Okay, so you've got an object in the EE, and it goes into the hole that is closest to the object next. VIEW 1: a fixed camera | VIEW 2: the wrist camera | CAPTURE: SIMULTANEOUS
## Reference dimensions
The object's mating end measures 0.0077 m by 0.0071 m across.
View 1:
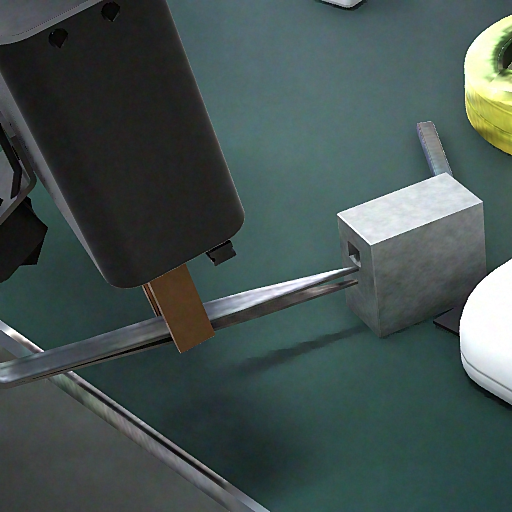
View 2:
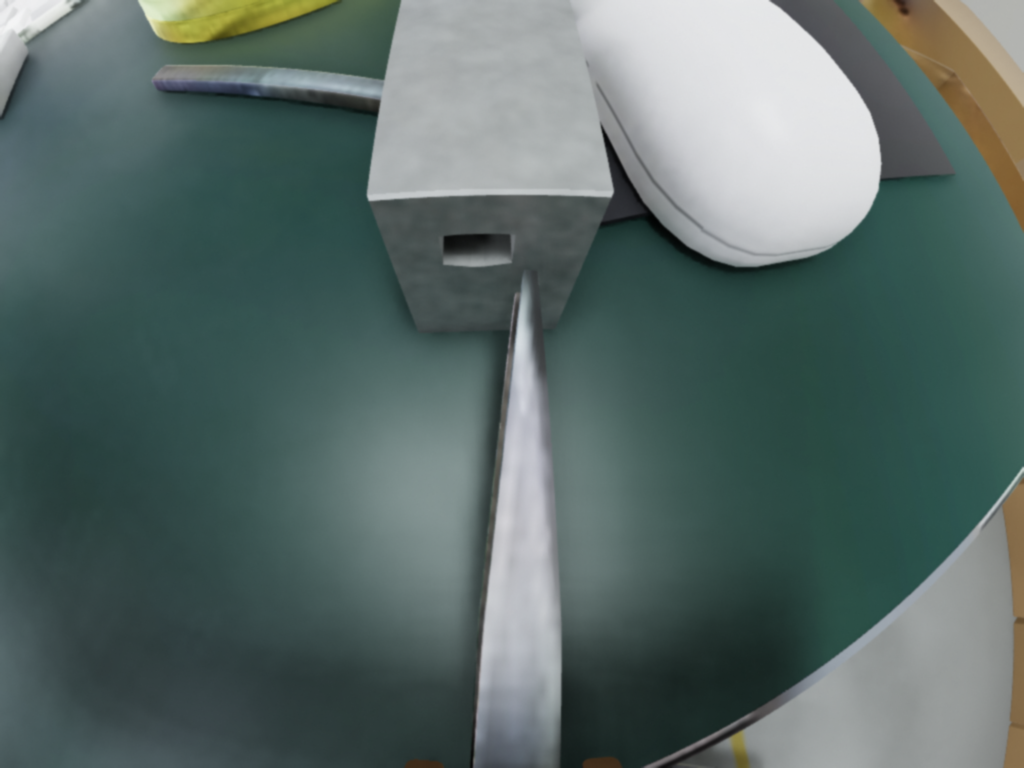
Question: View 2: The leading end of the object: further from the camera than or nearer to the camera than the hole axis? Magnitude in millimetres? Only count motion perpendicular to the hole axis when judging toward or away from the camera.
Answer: Further, 4.7 mm
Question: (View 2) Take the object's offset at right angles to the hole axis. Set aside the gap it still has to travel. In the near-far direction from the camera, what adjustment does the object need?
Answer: Move it nearer the camera.
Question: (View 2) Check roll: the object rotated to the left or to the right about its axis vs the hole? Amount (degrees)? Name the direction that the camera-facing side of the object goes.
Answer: Right, 6 deg
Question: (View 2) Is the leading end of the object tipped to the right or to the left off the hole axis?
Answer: Right
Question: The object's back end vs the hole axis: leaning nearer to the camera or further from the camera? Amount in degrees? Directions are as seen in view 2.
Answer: Nearer, 3 deg
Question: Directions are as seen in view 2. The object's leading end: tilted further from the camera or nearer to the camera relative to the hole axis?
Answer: Further
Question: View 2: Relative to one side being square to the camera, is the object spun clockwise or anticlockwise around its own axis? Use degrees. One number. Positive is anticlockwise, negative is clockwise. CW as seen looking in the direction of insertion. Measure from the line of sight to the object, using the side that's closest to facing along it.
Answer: -11
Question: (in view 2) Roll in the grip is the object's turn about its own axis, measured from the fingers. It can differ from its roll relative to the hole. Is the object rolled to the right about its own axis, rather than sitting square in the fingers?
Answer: Yes
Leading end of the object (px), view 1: (357, 274)
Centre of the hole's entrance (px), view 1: (354, 254)
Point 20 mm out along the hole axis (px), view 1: (304, 273)
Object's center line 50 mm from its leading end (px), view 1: (225, 312)
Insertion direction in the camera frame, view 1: [0.89, -0.34, 0.31]
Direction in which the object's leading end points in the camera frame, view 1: [0.92, -0.26, 0.28]
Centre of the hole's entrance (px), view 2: (477, 251)
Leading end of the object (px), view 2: (525, 283)
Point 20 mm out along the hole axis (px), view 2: (482, 420)
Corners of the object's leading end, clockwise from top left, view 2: (523, 269), (538, 271), (526, 296), (513, 295)
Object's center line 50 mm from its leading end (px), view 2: (515, 702)
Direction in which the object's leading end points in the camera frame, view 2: [0.03, -0.96, 0.28]
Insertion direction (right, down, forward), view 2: [-0.05, -0.97, 0.22]
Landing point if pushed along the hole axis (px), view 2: (524, 267)
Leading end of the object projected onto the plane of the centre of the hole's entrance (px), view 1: (363, 272)
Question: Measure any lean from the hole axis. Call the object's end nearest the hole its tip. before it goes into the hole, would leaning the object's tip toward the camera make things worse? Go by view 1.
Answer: yes
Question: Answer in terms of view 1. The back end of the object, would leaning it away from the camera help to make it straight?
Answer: No
